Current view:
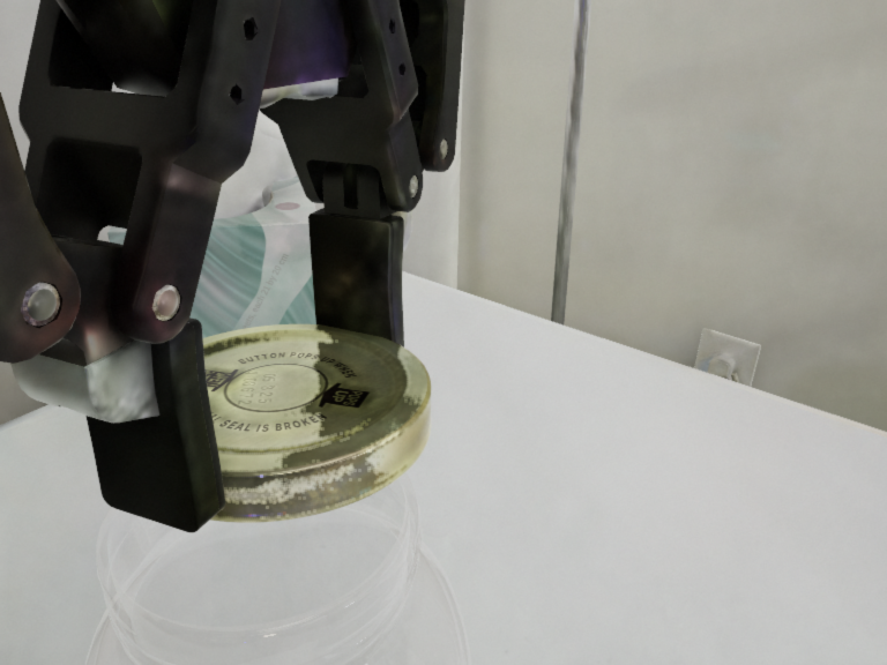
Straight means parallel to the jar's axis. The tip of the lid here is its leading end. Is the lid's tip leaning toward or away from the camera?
It's leaning toward the camera.
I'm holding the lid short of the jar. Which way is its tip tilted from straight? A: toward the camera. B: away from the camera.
A
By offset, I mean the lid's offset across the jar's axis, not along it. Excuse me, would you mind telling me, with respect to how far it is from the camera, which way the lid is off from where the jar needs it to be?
Too far from the camera
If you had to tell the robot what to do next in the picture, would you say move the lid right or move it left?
I'd say move it left.
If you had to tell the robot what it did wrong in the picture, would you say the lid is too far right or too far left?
I'd say it's too far right.
